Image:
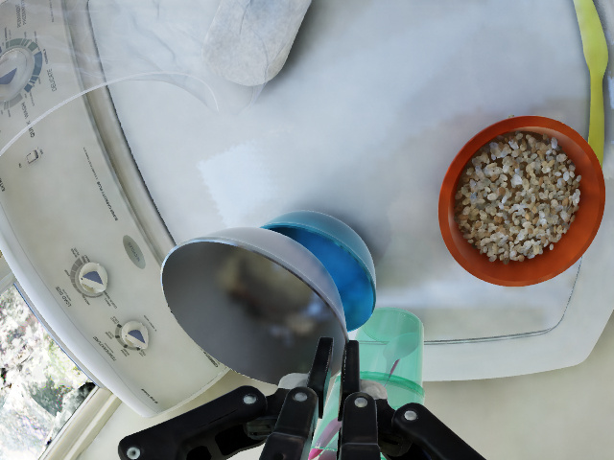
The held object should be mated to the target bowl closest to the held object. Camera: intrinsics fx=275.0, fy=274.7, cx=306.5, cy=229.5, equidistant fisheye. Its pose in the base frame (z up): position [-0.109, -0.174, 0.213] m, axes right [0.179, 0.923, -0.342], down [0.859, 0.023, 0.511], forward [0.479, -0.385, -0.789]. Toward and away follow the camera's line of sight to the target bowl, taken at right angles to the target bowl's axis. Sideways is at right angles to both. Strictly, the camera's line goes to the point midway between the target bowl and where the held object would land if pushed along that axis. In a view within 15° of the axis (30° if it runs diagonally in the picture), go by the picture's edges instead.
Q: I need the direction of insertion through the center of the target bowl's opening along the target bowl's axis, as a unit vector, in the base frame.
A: [0.00, 0.00, -1.00]

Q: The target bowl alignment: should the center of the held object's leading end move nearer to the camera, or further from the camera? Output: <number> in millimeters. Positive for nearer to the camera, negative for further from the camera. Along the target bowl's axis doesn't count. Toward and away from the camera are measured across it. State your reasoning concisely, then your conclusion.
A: Leading end at (275,277), target bowl at (301,288)
Gap along the axis ≈ 11.0 mm
Pushed straight in, it lands at (281,268)
Its miss has a component of 7.1 px nearer to the camera
Scale that way ≈ 0.9 px/mm
Offset = 7.1 / 0.9 = 7.9 mm
Final answer: -7.9

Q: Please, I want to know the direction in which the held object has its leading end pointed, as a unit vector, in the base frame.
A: [0.07, -0.08, -0.99]

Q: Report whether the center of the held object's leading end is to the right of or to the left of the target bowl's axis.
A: Left

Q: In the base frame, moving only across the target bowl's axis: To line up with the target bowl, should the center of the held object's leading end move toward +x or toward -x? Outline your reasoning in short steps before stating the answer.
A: Move to the right ≈ 20.3 mm, along [0.57, 0.82, 0.00]
Move further from the camera ≈ 7.8 mm, along [0.82, -0.57, 0.00]
x: 20.3 × 0.57 + 7.8 × 0.82 = 18.0 mm
Final answer: +x

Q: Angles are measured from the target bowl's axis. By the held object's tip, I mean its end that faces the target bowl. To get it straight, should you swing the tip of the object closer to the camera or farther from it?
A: closer

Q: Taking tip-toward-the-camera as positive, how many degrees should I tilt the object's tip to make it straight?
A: 6 degrees

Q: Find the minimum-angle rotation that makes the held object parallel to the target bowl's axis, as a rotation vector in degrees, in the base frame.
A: [4, 4, 0]

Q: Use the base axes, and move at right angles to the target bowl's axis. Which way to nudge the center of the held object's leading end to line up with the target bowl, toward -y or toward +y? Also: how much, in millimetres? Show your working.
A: Move to the right ≈ 20.3 mm, along [0.57, 0.82, 0.00]
Move further from the camera ≈ 7.8 mm, along [0.82, -0.57, 0.00]
y: 20.3 × 0.82 + 7.8 × -0.57 = 12.2 mm
Final answer: +y, 12.2 mm

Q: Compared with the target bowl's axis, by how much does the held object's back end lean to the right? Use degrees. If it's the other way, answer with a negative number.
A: +1

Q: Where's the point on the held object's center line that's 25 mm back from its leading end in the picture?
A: (260,300)

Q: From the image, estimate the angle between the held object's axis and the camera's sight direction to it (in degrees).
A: 44 degrees

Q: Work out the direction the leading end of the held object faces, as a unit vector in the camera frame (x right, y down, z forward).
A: [0.28, -0.45, 0.85]
